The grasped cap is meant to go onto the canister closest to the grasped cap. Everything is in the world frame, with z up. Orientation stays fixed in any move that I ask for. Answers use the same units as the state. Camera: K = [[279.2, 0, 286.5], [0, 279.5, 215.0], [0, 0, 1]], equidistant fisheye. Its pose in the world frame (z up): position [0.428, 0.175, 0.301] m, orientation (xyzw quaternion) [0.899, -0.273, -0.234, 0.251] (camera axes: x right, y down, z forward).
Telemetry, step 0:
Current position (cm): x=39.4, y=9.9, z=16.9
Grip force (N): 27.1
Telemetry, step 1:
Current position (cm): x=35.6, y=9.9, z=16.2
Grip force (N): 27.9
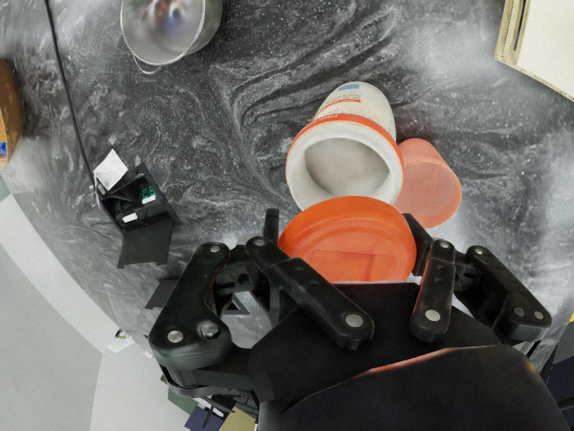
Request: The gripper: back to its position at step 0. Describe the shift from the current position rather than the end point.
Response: x=3.8, y=0.0, z=0.7

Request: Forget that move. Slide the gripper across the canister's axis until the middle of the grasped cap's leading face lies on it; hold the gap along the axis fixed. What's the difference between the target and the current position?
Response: x=0.7, y=2.3, z=0.0
